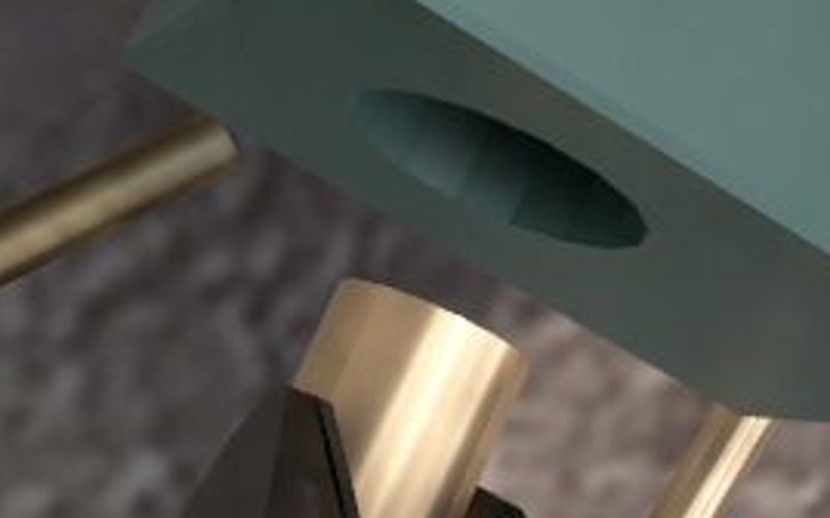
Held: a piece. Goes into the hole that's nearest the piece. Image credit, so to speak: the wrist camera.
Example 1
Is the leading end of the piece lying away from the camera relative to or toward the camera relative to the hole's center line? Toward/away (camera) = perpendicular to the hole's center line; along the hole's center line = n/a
Toward
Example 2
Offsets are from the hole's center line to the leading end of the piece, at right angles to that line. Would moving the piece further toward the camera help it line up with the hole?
No
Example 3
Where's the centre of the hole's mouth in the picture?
(494, 171)
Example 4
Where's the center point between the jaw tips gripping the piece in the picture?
(347, 447)
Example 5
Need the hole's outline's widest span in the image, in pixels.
329
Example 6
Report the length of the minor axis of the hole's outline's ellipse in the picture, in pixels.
91
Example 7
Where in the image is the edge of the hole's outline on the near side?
(514, 126)
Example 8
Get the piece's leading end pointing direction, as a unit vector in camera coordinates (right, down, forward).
[0.42, -0.90, 0.15]
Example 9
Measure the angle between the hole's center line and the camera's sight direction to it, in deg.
74
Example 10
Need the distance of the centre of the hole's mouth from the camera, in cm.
7.6 cm
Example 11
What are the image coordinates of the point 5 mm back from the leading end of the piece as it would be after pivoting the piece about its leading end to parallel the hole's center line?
(382, 437)
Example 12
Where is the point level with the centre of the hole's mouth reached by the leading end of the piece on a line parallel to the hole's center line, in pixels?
(510, 161)
